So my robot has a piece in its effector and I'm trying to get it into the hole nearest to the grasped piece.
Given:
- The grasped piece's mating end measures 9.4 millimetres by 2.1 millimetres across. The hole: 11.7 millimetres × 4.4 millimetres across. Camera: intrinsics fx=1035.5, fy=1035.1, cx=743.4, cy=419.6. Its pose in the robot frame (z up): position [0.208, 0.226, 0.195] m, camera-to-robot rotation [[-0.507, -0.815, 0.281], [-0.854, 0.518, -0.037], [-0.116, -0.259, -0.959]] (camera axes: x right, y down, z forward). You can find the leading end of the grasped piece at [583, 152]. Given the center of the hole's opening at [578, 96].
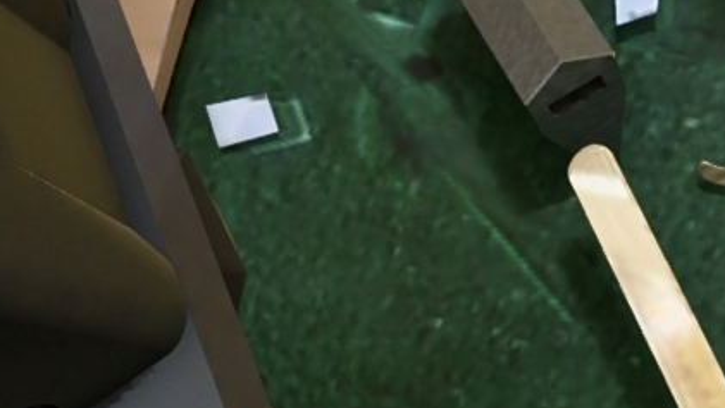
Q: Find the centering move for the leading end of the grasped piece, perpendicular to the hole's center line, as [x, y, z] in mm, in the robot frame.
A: [0.0, -4.6, 0.8]

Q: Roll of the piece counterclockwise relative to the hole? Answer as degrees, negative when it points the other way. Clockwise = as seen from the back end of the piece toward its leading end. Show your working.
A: Across its leading end, its midline runs from [569, 164] to [598, 140]
Matched to the hole, that would run from [565, 161] to [602, 143]
So it's rolled about 23° counterclockwise
Final answer: 23

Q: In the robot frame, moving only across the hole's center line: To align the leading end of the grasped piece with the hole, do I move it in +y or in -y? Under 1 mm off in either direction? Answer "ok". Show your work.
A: Move right ≈ 4.6 mm, along [0.00, -1.00, 0.06]
Move away from the camera ≈ -0.6 mm, along [0.00, -0.06, -1.00]
y: 4.6 × -1.0 + -0.6 × -0.06 = -4.6 mm
Final answer: -y

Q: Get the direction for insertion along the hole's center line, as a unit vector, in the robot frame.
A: [1.00, 0.00, 0.00]

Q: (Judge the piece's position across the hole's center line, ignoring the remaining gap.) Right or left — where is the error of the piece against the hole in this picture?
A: Left

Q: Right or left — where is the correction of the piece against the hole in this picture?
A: Right

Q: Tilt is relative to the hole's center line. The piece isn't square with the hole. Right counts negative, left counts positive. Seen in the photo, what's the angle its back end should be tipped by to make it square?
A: -6°
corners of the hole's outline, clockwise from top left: [547, 105], [602, 73], [607, 87], [554, 118]
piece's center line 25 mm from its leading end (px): [636, 263]
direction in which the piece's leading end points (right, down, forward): [-0.42, -0.86, 0.30]
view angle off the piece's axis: 56 degrees
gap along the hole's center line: 10.4 mm
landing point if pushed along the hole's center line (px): [558, 111]
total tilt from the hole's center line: 6 degrees
